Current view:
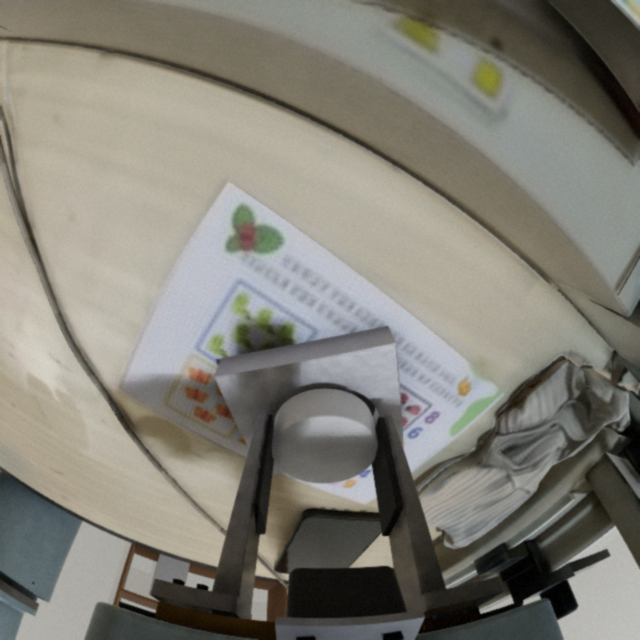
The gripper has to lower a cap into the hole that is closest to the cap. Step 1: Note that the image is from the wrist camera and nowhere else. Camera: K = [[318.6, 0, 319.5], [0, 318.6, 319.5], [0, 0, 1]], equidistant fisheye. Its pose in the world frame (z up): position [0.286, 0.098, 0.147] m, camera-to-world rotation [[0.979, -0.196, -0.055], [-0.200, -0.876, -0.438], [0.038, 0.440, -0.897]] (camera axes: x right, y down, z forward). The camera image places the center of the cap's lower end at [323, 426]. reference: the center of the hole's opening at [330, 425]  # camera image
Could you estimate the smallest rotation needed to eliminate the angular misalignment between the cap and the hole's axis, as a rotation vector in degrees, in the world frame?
[0, 1, 0]
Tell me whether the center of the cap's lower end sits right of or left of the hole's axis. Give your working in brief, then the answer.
Leading end at [323, 426], hole at [330, 425]
Gap along the axis ≈ 5.4 mm
Pushed straight in, it lands at [323, 419]
Its miss has a component of 6.4 px left
Scale that way ≈ 1.82 px/mm
Offset = 6.4 / 1.82 = 3.5 mm
Answer: Left
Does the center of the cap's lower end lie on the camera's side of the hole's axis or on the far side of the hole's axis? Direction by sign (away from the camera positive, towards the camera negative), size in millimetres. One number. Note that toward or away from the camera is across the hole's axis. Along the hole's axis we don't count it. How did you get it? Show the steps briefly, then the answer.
Leading end at [323, 426], hole at [330, 425]
Gap along the axis ≈ 5.4 mm
Pushed straight in, it lands at [323, 419]
Its miss has a component of 6.4 px towards the camera
Scale that way ≈ 1.27 px/mm
Offset = 6.4 / 1.27 = 5.0 mm
Answer: -5.0
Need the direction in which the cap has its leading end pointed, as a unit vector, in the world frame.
[0.01, -0.01, -1.00]
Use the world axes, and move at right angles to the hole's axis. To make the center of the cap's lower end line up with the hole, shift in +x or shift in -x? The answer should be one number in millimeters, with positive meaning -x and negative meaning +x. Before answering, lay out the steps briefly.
Move right ≈ 3.5 mm, along [0.99, -0.13, 0.00]
Move away from the camera ≈ 5.1 mm, along [-0.13, -0.99, 0.00]
x: 3.5 × 0.99 + 5.1 × -0.13 = 2.8 mm
Answer: -2.8
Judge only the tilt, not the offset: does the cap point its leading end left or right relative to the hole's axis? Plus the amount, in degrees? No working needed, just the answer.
1° right
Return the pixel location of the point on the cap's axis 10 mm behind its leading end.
[324, 440]
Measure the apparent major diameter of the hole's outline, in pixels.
98
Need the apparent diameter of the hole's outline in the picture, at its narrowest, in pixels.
68
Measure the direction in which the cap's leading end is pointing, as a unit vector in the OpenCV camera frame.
[-0.02, -0.44, 0.90]
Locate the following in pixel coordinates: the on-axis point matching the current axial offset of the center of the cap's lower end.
[330, 432]
